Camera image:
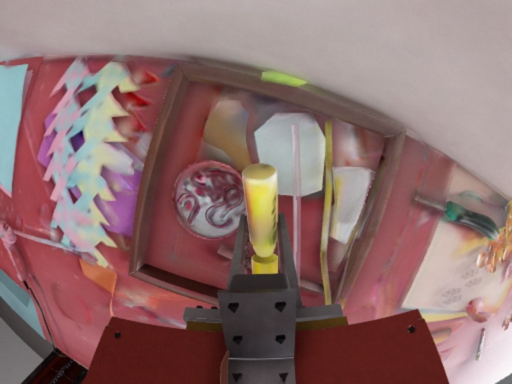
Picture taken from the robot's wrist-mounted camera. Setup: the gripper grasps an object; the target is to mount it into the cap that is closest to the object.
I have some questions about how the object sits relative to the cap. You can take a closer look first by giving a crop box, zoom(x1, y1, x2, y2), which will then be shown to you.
zoom(200, 180, 310, 290)
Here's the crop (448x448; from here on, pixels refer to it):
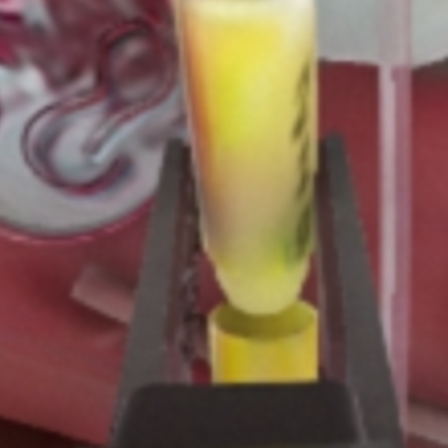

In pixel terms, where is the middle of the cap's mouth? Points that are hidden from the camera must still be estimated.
[263, 317]

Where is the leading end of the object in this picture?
[262, 284]

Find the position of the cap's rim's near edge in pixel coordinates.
[263, 338]

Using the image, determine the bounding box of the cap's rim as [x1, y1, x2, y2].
[216, 297, 309, 338]

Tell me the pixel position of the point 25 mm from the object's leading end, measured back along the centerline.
[257, 206]

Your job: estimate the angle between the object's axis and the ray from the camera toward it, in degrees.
40

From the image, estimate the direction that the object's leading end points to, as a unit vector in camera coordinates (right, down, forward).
[0.07, 0.81, 0.58]

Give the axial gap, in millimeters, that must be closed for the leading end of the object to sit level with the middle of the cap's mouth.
7.3 mm

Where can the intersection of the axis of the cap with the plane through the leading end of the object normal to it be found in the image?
[262, 287]

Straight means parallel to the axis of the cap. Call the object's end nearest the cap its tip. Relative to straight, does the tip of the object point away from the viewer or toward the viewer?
away

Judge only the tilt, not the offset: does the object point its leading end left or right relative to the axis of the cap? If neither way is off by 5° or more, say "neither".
neither

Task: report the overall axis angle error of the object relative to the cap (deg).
26
